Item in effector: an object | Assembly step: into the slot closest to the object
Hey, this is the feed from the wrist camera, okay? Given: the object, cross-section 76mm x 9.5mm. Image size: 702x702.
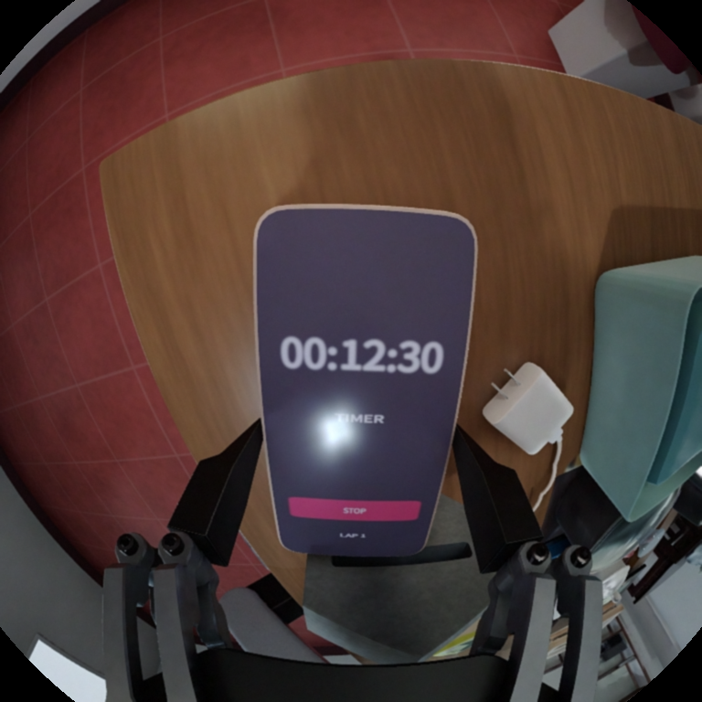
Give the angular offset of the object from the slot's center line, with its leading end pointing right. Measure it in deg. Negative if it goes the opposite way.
1

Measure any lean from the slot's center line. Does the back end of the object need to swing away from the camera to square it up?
No

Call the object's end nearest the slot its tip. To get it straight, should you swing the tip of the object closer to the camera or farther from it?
farther

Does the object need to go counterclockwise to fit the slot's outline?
Yes

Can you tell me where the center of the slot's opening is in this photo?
(404, 556)

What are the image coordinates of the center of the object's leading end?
(352, 551)

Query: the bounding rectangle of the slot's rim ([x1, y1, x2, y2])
[331, 541, 473, 566]

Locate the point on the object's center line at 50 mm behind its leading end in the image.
(355, 484)

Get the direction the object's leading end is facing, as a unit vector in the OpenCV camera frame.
[-0.03, 0.96, 0.28]

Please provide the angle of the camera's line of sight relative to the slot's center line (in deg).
34°

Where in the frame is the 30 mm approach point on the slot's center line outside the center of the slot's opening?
(414, 523)

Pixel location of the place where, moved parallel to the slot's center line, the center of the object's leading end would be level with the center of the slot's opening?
(351, 554)

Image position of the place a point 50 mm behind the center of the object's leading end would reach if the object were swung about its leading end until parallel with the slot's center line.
(357, 488)

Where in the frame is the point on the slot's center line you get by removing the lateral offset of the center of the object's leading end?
(405, 553)

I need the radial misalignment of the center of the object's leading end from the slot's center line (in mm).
28.4 mm
